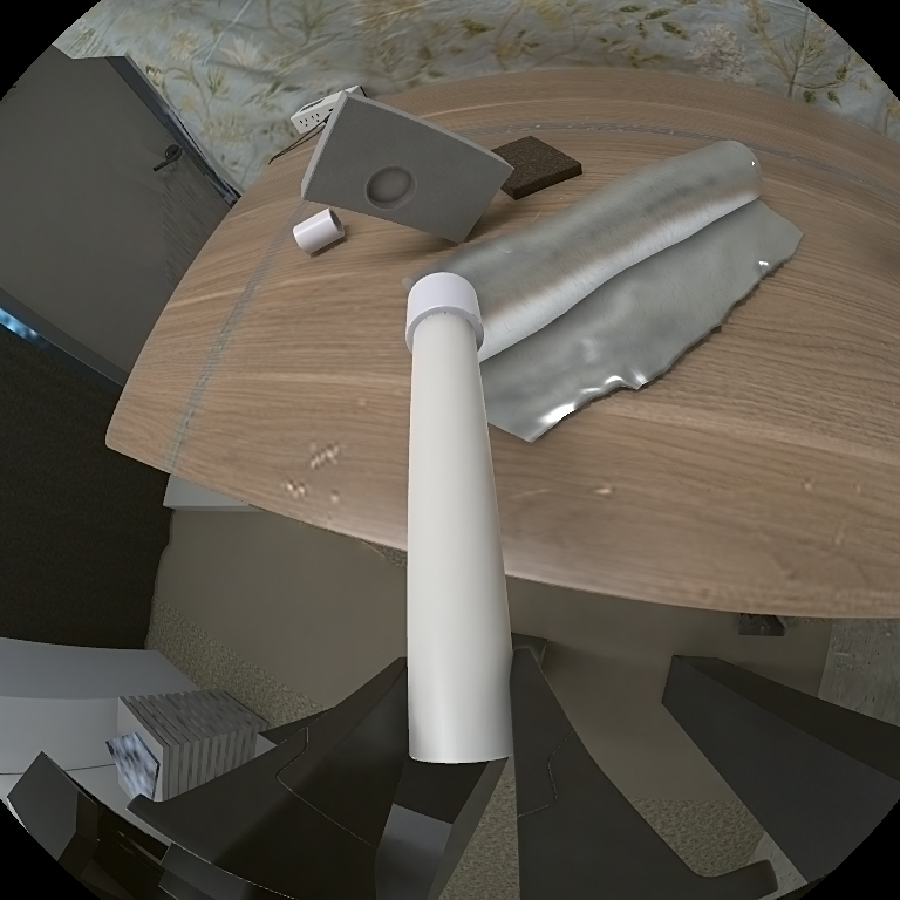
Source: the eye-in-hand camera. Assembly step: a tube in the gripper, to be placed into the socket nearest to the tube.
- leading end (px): [442, 301]
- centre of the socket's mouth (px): [391, 188]
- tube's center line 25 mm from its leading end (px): [444, 331]
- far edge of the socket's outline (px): [400, 206]
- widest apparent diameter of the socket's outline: 50 px
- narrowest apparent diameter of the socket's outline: 41 px
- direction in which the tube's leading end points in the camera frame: [-0.04, -0.80, 0.60]
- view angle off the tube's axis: 31.6°
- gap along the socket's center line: 120.0 mm
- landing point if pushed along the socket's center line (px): [392, 198]
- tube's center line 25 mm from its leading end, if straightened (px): [458, 337]
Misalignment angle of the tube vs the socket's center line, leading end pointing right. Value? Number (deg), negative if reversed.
10.9
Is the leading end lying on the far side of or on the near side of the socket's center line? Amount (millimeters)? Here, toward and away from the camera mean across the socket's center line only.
8.4 mm to the far side
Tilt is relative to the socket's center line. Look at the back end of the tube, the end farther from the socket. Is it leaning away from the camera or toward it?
Toward it
